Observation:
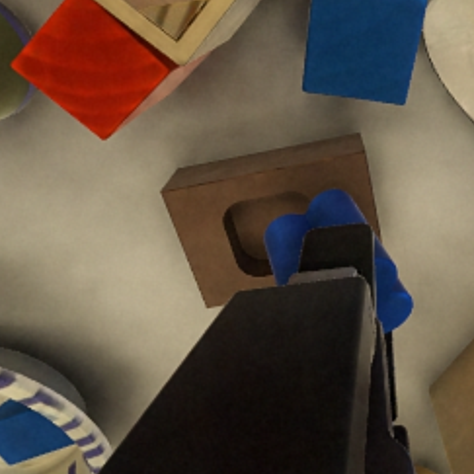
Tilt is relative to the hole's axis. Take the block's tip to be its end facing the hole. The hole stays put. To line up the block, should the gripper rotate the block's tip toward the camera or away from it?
Rotate the tip 4° away from the camera.

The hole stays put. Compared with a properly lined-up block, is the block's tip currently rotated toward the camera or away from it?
The tip is rotated 4° toward the camera.

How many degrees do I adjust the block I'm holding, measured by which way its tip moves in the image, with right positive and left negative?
17°

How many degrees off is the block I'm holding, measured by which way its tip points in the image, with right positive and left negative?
-17°

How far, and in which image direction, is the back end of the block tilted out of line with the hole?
17° to the right

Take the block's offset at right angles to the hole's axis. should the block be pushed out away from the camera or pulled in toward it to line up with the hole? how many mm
pushed out away from the camera, 7.5 mm

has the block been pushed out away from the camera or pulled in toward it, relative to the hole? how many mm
pulled in toward the camera, 7.5 mm

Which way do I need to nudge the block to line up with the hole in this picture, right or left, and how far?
Left, 17.3 mm

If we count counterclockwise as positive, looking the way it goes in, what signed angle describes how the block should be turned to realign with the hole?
-13°

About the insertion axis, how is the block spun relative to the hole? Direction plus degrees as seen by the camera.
CCW 13°

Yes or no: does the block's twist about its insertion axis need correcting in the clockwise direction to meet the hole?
Yes
